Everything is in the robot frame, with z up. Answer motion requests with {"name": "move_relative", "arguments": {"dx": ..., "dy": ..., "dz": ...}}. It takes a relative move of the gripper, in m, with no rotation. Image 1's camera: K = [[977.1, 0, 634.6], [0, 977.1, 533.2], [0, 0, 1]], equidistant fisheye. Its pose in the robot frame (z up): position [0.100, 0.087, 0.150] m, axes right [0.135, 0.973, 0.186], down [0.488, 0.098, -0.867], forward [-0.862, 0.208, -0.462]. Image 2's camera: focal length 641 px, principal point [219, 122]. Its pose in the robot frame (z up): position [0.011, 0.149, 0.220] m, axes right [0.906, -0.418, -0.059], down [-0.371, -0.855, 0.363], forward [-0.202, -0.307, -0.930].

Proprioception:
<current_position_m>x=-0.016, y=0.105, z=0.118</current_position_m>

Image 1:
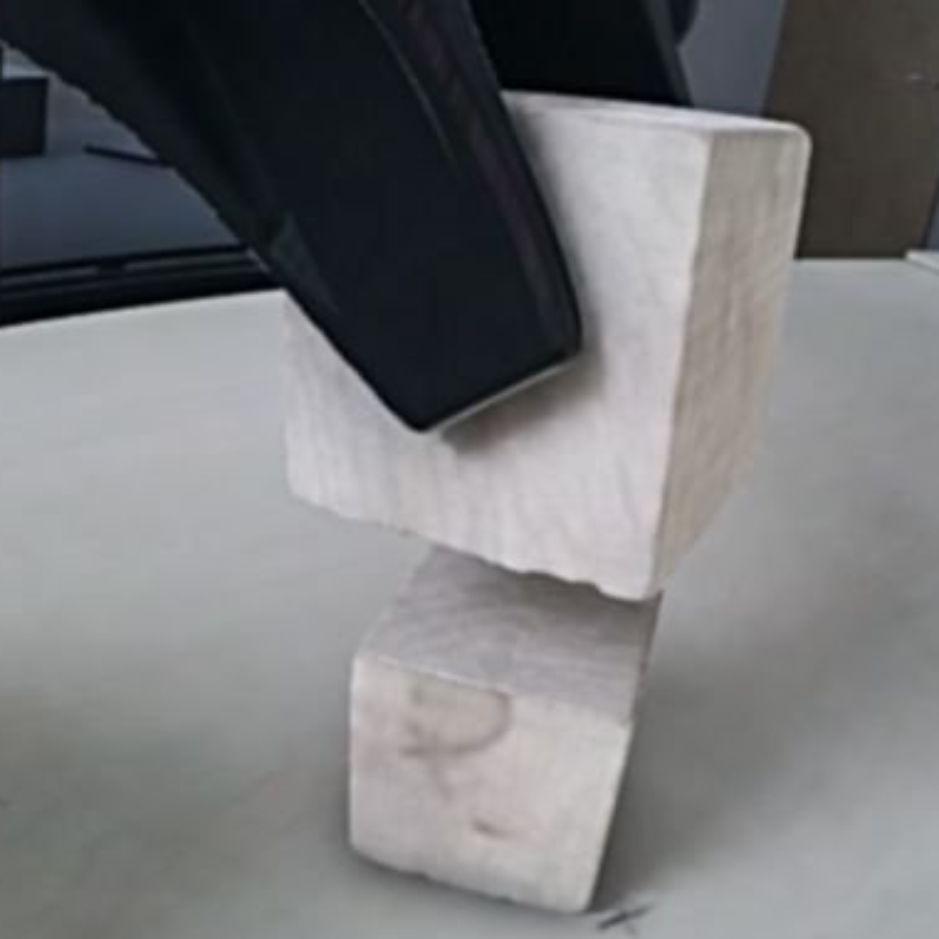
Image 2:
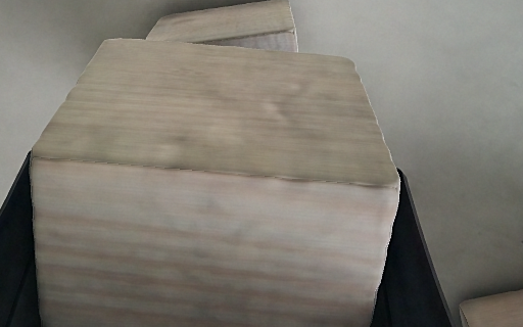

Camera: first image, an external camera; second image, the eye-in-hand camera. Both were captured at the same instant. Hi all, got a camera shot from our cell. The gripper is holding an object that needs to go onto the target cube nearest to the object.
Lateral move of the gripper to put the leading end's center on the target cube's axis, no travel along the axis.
{"name": "move_relative", "arguments": {"dx": 0.000, "dy": 0.000, "dz": 0.000}}
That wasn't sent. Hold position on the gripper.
{"name": "move_relative", "arguments": {"dx": 0.000, "dy": 0.000, "dz": 0.000}}
